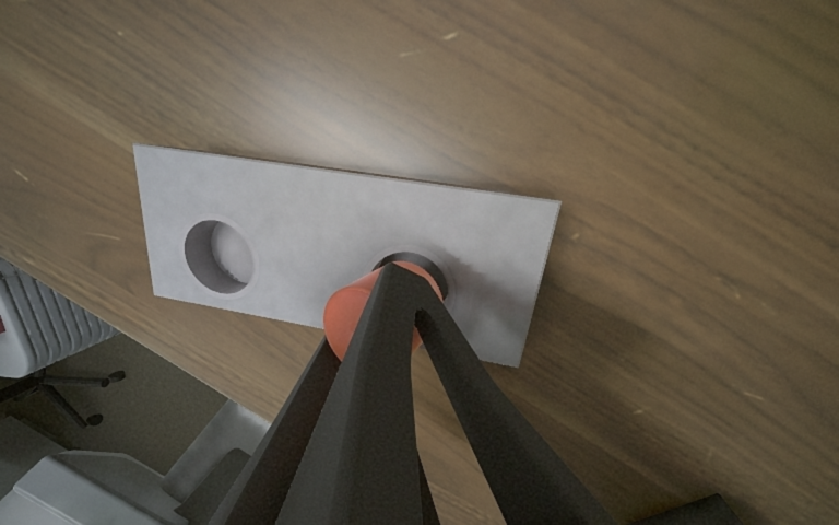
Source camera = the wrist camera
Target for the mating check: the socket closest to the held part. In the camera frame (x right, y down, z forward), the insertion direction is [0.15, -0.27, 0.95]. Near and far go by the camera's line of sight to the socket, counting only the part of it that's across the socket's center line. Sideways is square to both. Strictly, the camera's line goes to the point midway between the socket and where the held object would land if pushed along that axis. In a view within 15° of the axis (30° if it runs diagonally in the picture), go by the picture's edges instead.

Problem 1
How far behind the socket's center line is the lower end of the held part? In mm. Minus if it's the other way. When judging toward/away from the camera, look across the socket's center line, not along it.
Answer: -2

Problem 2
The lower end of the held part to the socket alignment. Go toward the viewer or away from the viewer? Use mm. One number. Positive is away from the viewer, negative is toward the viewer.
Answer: +2

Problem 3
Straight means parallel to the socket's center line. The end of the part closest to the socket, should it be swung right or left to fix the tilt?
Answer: It should be swung left.

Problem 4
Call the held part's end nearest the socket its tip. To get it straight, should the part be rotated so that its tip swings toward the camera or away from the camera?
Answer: Away from the camera

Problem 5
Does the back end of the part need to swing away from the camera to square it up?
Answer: No

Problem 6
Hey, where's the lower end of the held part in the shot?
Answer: (405, 300)

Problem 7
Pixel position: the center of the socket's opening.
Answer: (407, 291)

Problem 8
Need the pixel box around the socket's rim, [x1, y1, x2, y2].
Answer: [367, 252, 448, 328]

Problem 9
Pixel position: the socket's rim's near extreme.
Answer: (425, 256)

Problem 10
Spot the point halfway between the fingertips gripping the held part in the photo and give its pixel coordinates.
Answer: (379, 297)

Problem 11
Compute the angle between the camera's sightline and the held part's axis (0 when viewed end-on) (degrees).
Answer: 37 degrees

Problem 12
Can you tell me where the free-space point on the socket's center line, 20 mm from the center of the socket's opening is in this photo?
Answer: (394, 315)

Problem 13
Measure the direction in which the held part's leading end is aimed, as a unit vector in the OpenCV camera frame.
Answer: [0.44, -0.26, 0.86]

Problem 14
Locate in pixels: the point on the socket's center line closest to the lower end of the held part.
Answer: (401, 302)

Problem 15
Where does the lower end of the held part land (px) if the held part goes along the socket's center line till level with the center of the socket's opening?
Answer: (411, 289)
